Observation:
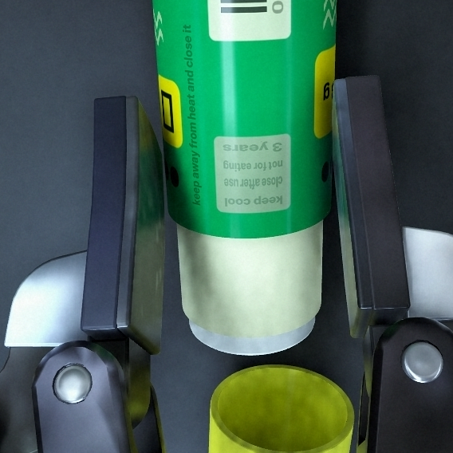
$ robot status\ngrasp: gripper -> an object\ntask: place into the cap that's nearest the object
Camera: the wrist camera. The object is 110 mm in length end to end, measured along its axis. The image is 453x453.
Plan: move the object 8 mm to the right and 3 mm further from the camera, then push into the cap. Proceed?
Not yet. Tilt the object's back end 5° to the right, pivoting on its leading end. Then make that move, and guide it straight in.
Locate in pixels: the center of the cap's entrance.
(282, 406)
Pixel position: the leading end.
(252, 321)
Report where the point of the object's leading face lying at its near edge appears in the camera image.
(247, 357)
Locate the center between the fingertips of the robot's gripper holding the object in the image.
(243, 116)
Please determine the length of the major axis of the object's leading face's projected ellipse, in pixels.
125
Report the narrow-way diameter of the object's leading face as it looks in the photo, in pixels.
67
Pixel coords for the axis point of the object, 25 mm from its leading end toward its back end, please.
(249, 204)
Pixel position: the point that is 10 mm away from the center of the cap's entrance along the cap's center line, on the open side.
(286, 367)
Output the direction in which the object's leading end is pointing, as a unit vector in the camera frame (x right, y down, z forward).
[0.02, 0.91, 0.41]
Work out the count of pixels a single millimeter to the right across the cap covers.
4.7
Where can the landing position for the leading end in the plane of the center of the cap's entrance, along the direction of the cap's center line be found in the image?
(246, 410)
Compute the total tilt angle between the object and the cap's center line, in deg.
5
